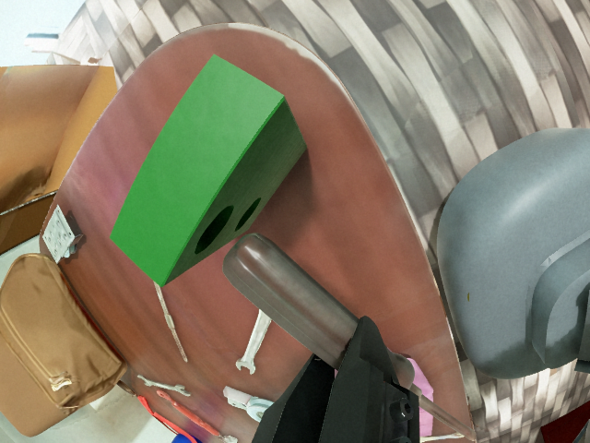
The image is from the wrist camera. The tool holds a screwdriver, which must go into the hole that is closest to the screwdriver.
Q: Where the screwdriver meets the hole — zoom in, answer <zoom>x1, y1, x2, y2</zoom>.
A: <zoom>140, 160, 410, 430</zoom>
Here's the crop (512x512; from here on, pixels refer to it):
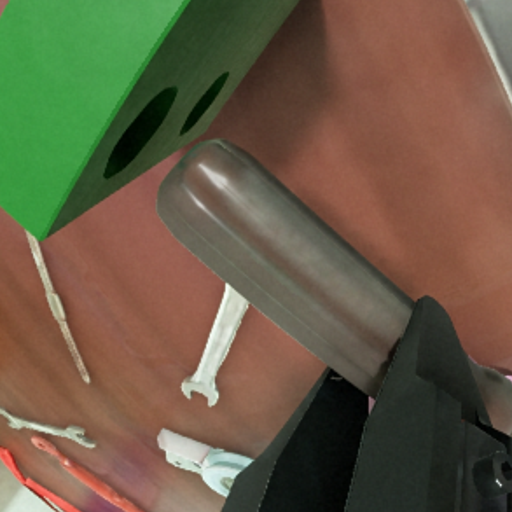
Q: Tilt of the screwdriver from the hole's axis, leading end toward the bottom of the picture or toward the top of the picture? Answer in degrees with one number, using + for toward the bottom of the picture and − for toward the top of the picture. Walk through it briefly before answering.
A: Leading end at [179, 164]
50 mm back along its center line: [379, 340]
If it were straight, that would be at [394, 318]
The difference has a component of 25.9 px toward the bottom of the picture
At about 5.2 px/mm, that's 25.9 / 5.2 = 5.0 mm
Its back end leans asin(5.0 / 50) = 6° that way, so its leading end points toward the top of the picture
So: -6
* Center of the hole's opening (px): [141, 132]
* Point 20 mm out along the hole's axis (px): [227, 198]
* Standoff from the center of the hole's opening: 9.4 mm
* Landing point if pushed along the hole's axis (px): [139, 133]
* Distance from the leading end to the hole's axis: 0.6 mm
